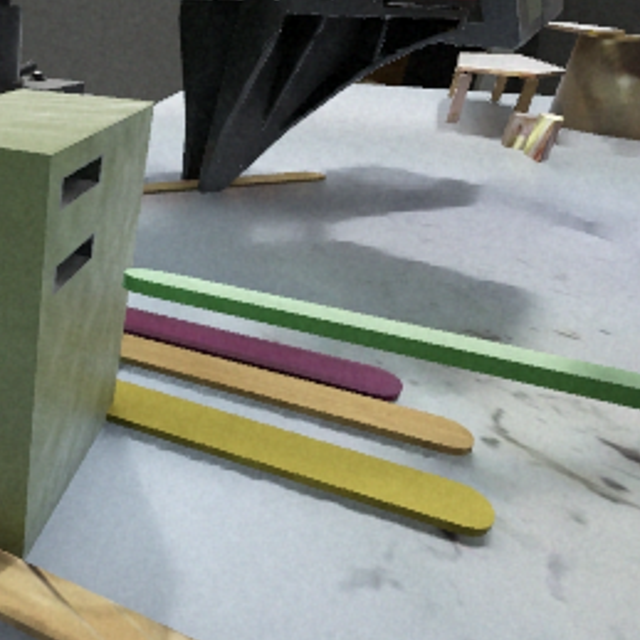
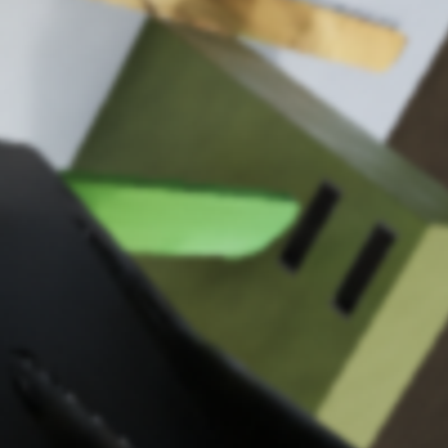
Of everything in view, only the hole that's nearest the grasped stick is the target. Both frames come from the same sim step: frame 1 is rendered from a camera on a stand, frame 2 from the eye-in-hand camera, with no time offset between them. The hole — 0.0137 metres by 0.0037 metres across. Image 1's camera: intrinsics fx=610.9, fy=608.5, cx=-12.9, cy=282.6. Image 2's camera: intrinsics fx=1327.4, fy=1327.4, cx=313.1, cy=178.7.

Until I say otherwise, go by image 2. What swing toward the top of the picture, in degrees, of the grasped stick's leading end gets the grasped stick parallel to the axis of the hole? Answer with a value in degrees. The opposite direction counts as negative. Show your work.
Leading end at (279, 226)
30 mm back along its center line: (149, 216)
If it were straight, that would be at (145, 219)
The difference has a component of 3.9 px toward the top of the picture
At about 8.1 px/mm, that's 3.9 / 8.1 = 0.5 mm
Its rear end leans asin(0.5 / 30) = 1° that way, so its leading end points toward the bottom of the picture
Final answer: 1
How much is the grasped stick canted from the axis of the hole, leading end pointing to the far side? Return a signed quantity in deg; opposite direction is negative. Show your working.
If it were straight, the grasped stick would be seen about 34° from end-on
It's seen about 32° from end-on
Its rear end leans 34 - 32 = 2° to the near side, so its leading end points to the far side
Final answer: 2
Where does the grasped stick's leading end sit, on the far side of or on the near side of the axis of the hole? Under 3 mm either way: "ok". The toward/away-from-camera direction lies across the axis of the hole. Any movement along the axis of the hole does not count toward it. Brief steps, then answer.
Image 2: leading end at (279, 226), hole at (309, 227)
Image 1: leading end at (125, 276), hole at (75, 262)
Let g be the gap along the axis, d the offset away from image 2's camera, and s the offset downward in image 2
s ≈ 0.0 mm
In image 2 it looks 4.3 mm out along the axis: 0.54 g + 0.84 d = 4.3
In image 1 it looks 6.7 mm out along the axis: 0.95 g + 0.24 d + 0.17 s = 6.7
Solving: g = 6.9 mm, d = 0.7 mm
Final answer: ok
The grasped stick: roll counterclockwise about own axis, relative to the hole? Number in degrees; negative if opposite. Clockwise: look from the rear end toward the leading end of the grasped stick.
-16
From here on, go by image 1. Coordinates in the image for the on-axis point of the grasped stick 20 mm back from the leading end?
(296, 314)
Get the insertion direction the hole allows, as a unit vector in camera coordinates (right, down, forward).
[-0.88, -0.22, 0.42]
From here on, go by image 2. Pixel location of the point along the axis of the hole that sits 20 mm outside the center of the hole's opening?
(229, 223)
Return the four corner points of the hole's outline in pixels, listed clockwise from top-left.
(323, 181), (340, 195), (295, 272), (278, 258)
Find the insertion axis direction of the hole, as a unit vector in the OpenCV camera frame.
[0.53, 0.06, 0.84]
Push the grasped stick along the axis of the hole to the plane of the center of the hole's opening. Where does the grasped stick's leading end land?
(305, 227)
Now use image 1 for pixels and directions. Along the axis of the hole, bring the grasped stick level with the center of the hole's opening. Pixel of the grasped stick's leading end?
(75, 265)
